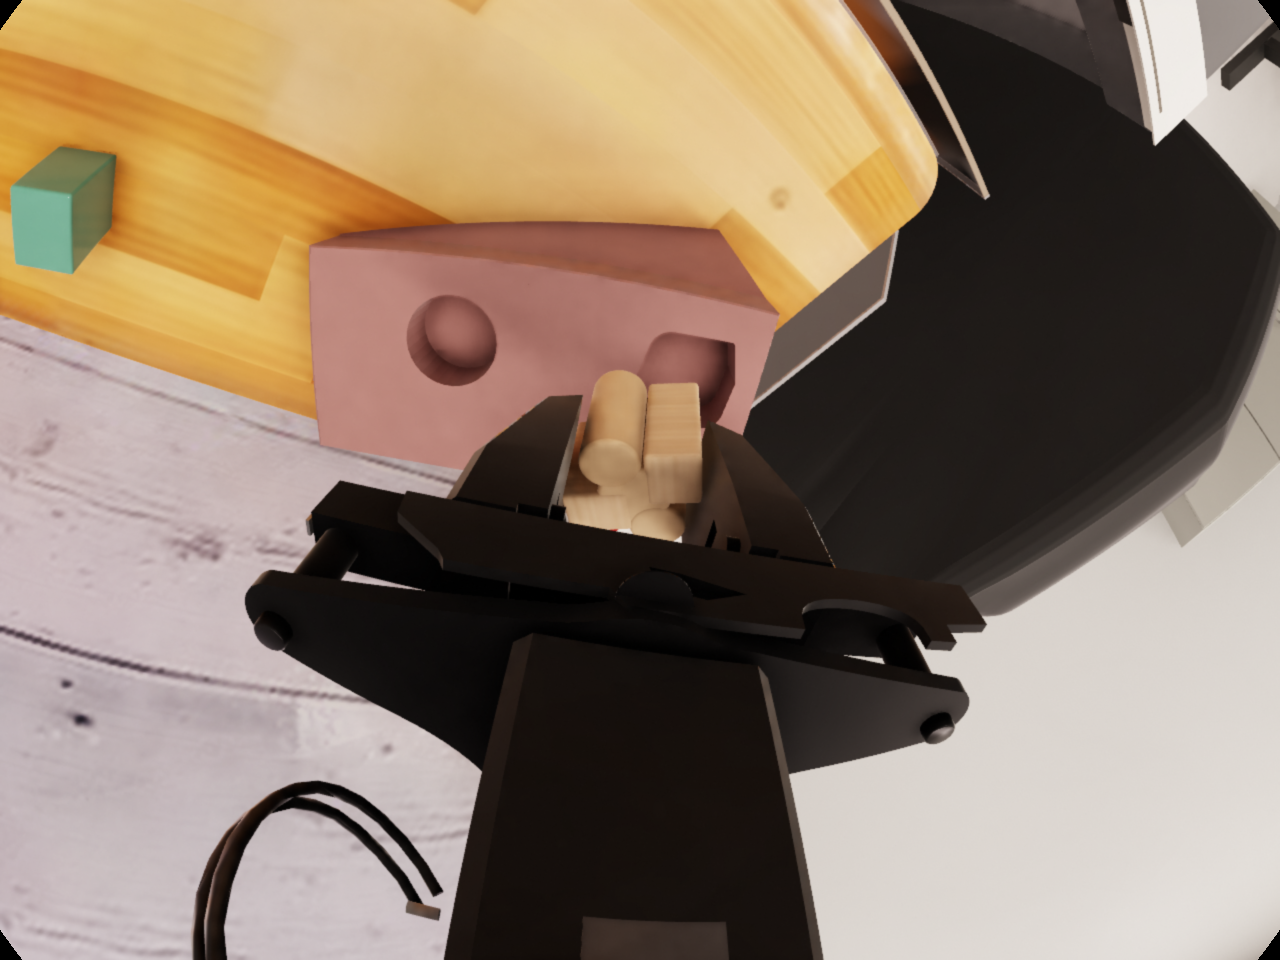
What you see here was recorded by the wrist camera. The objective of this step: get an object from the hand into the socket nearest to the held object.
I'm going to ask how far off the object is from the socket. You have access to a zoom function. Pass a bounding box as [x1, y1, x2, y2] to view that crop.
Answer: [500, 230, 840, 570]
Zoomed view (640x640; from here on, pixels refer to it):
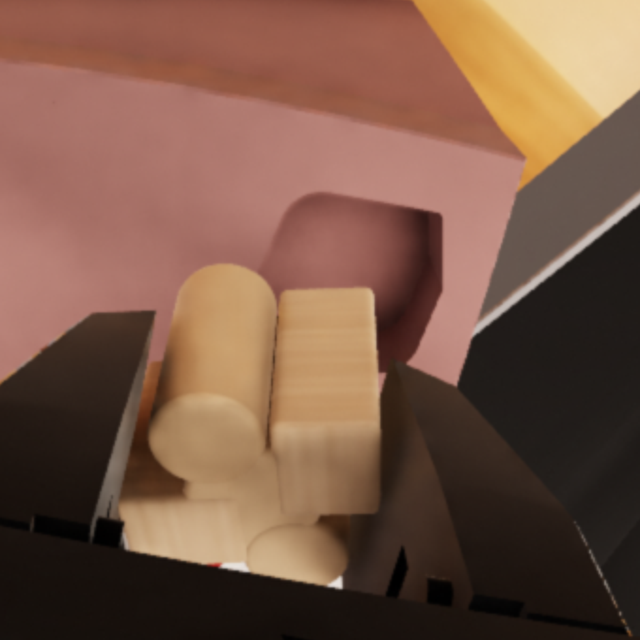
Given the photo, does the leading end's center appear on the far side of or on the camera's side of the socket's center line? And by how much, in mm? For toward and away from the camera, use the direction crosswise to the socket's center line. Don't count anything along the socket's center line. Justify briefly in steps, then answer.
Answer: Leading end at (262, 358), socket at (348, 283)
Gap along the axis ≈ 31.2 mm
Pushed straight in, it lands at (263, 269)
Its miss has a component of 21.9 px towards the camera
Scale that way ≈ 6.0 px/mm
Offset = 21.9 / 6.0 = 3.6 mm
So: Camera's side, 3.6 mm
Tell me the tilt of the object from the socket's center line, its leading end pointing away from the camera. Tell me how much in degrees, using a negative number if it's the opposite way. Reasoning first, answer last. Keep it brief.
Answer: Leading end at (262, 358)
20 mm back along its center line: (251, 464)
If it were straight, that would be at (261, 438)
The difference has a component of 25.9 px away from the camera
At about 7.77 px/mm, that's 25.9 / 7.77 = 3.3 mm
Its rear end leans asin(3.3 / 20) = 9° that way, so its leading end points towards the camera
So: -9
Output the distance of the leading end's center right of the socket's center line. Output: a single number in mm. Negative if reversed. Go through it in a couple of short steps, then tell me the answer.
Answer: Leading end at (262, 358), socket at (348, 283)
Gap along the axis ≈ 31.2 mm
Pushed straight in, it lands at (263, 269)
Its miss has a component of 83.2 px left
Scale that way ≈ 6.49 px/mm
Offset = 83.2 / 6.49 = 12.8 mm
So: -12.8
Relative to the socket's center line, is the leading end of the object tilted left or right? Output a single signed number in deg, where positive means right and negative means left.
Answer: +4
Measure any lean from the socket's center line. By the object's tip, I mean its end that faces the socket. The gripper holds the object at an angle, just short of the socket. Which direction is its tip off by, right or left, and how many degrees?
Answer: Right, 4 degrees
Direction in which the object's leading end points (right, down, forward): [0.06, -0.67, 0.74]
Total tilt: 10°
